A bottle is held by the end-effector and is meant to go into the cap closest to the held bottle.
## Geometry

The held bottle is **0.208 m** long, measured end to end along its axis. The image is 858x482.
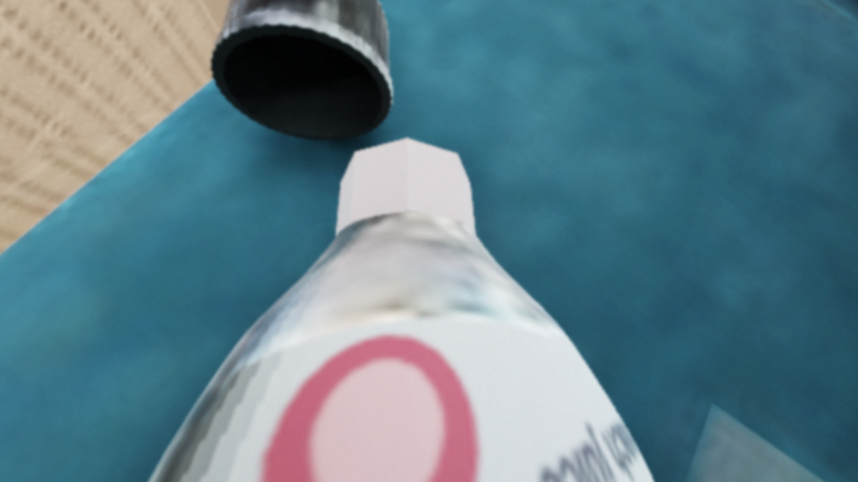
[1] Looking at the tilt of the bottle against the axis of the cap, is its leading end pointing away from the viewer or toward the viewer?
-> Away
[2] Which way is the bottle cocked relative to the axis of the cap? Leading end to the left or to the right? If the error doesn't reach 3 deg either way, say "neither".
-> neither
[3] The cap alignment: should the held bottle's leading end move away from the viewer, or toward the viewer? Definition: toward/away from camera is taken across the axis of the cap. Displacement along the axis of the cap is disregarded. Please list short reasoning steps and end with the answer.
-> Leading end at (406, 182), cap at (308, 95)
Gap along the axis ≈ 14.2 mm
Pushed straight in, it lands at (406, 126)
Its miss has a component of 20.5 px away from the viewer
Scale that way ≈ 2.87 px/mm
Offset = 20.5 / 2.87 = 7.1 mm
Answer: Toward
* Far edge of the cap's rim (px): (315, 136)
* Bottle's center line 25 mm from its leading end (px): (407, 292)
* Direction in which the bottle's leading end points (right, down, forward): [-0.05, -0.89, 0.46]
